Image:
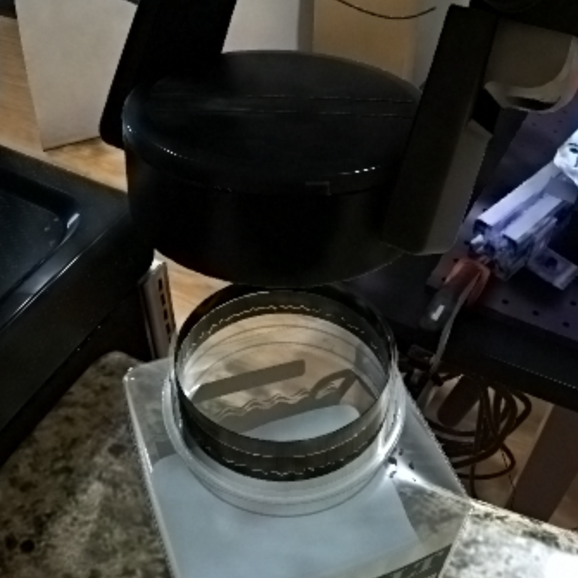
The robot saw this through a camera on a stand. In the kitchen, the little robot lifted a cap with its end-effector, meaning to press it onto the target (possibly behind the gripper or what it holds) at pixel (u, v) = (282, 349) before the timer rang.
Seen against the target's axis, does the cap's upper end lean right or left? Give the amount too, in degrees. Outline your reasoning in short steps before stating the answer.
Bottom at (278, 196)
10 mm back along its center line: (280, 148)
If it were straight, that would be at (278, 151)
The difference has a component of 2.2 px right
At about 5.69 px/mm, that's 2.2 / 5.69 = 0.4 mm
Its upper end leans asin(0.4 / 10) = 2° that way, so its bottom points left
Final answer: right, 2 deg

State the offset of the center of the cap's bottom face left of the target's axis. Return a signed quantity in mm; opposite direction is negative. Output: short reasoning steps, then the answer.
Bottom at (278, 196), target at (282, 349)
Gap along the axis ≈ 35.2 mm
Pushed straight on, it lands at (279, 326)
Its miss has a component of 2.4 px left
Scale that way ≈ 4.68 px/mm
Offset = 2.4 / 4.68 = 0.5 mm
Final answer: 0.5

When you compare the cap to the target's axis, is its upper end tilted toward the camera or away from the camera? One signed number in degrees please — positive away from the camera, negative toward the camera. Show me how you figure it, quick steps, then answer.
If it were straight, the cap would be seen about 53° from end-on
It's seen about 59° from end-on
Its upper end leans 59 - 53 = 6° away from the camera, so its bottom points toward the camera
Final answer: 6

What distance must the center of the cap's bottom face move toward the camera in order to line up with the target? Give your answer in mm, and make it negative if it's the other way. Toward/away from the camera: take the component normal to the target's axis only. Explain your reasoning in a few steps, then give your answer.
Bottom at (278, 196), target at (282, 349)
Gap along the axis ≈ 35.2 mm
Pushed straight on, it lands at (279, 326)
Its miss has a component of 23.4 px away from the camera
Scale that way ≈ 3.52 px/mm
Offset = 23.4 / 3.52 = 6.6 mm
Final answer: 6.6

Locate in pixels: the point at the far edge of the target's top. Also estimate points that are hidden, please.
(281, 269)

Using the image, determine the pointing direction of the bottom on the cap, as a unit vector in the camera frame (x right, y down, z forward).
[-0.10, 0.85, 0.52]

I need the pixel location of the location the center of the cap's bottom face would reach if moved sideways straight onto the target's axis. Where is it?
(281, 219)
